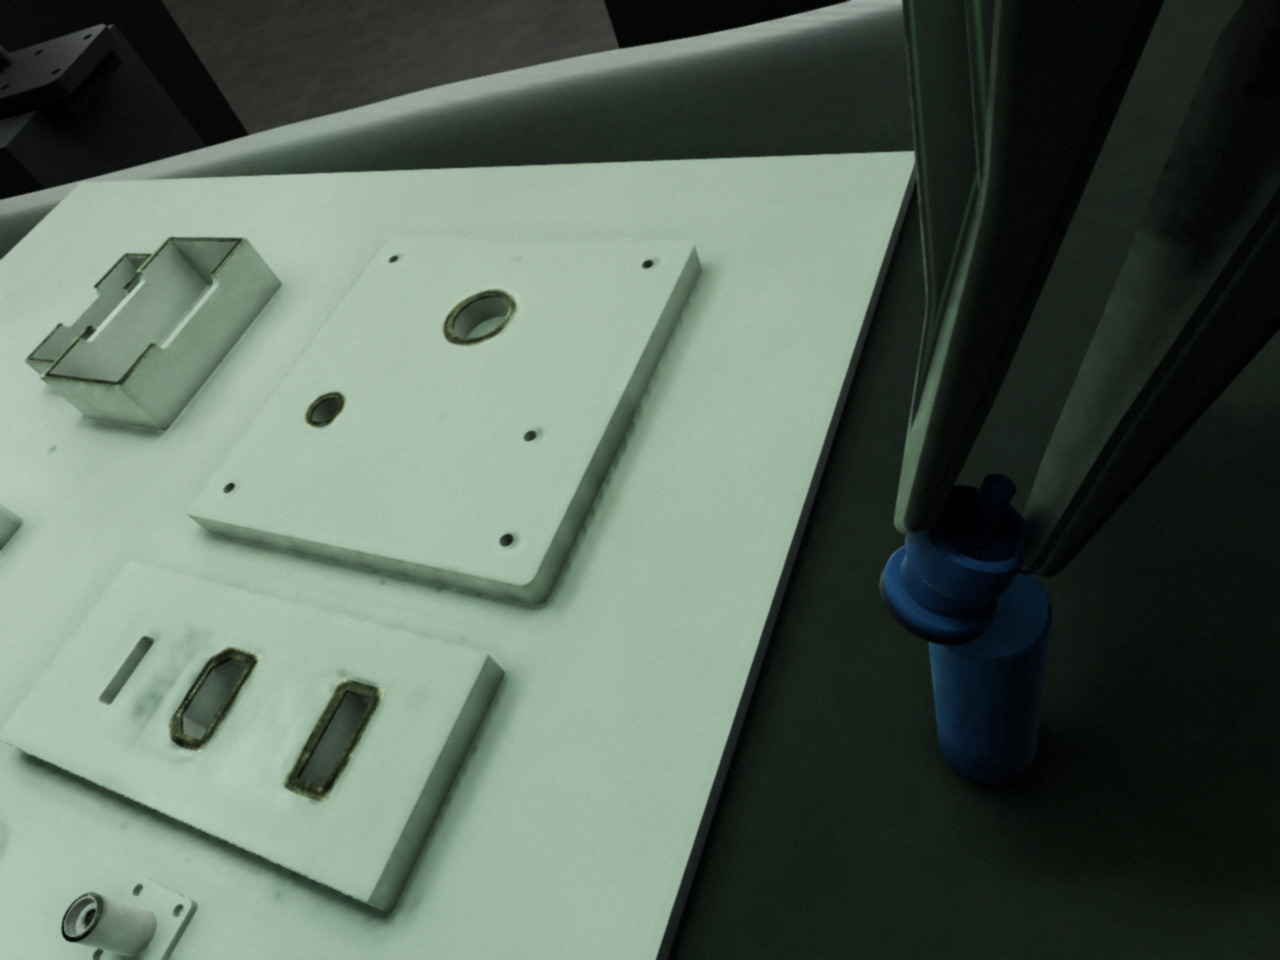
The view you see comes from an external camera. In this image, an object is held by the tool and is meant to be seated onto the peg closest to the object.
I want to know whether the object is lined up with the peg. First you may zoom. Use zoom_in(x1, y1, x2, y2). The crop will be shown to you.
zoom_in(740, 410, 1130, 800)
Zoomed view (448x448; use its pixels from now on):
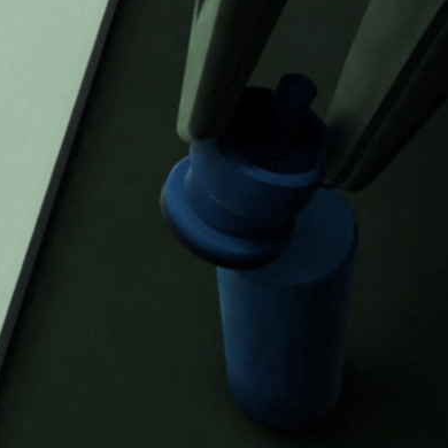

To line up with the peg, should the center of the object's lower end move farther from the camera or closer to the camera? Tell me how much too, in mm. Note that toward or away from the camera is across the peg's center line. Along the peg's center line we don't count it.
Farther, 3.1 mm

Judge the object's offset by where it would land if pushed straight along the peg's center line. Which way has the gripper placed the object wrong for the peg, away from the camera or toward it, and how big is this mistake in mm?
Toward the camera, 3.1 mm.

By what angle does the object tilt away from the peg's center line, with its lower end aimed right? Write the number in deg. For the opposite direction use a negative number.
-21

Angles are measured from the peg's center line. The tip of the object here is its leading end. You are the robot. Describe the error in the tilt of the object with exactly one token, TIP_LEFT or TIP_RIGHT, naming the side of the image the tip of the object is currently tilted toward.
TIP_LEFT

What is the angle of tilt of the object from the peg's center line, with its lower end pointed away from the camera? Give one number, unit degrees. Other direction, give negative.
-9

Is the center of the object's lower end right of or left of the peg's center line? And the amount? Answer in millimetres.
Left, 6.5 mm

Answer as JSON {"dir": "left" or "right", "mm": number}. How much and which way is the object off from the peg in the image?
{"dir": "left", "mm": 6.5}
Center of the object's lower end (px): (222, 217)
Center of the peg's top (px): (283, 225)
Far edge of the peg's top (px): (280, 167)
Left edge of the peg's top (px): (211, 225)
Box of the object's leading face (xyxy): [158, 166, 286, 273]
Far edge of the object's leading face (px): (218, 167)
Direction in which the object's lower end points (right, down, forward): [-0.09, 0.68, 0.73]
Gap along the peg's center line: 7.6 mm
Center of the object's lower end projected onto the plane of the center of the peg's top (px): (225, 249)
